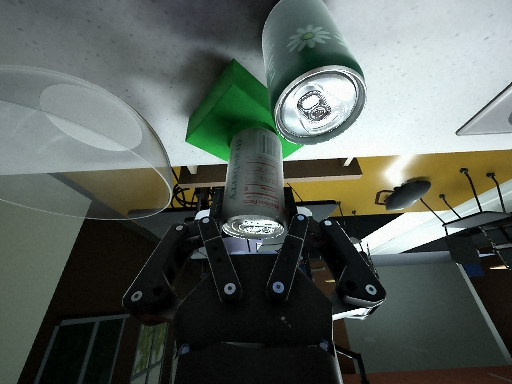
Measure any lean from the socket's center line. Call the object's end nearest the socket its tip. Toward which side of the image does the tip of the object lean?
Right
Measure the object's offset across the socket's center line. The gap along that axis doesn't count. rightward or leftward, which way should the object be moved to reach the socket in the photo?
leftward
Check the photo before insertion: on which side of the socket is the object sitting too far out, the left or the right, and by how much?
The right, 5 mm
